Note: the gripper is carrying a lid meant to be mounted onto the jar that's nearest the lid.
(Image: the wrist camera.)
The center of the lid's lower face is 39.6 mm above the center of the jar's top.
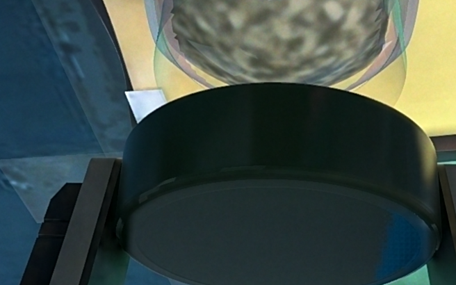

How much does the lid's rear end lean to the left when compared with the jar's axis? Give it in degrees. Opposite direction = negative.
+1
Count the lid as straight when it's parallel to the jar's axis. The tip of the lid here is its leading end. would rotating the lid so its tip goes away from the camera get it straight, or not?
yes
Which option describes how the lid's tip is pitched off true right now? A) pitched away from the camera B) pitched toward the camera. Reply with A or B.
B
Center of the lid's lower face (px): (278, 168)
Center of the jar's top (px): (279, 46)
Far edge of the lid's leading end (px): (278, 229)
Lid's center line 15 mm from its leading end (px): (277, 233)
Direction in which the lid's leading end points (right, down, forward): [0.04, -0.88, 0.48]
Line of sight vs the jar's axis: 40 deg
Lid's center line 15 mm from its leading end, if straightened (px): (277, 226)
